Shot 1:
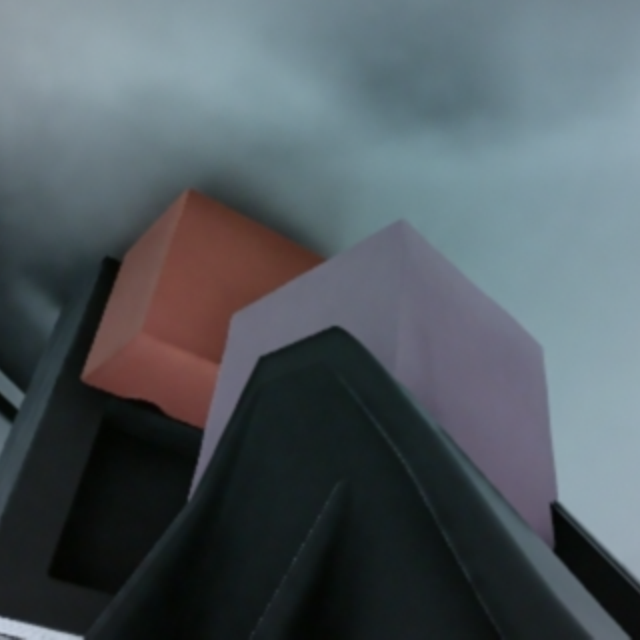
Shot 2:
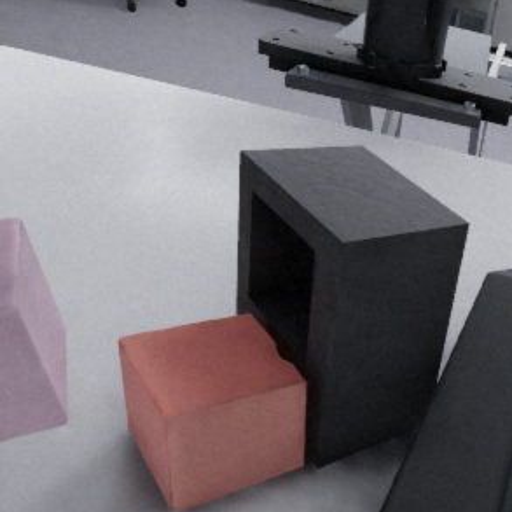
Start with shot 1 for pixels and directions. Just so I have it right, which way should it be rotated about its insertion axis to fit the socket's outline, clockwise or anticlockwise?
Anticlockwise
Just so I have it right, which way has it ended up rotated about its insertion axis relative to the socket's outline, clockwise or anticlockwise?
Clockwise
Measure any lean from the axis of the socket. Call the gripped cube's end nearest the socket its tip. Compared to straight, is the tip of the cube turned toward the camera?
Yes
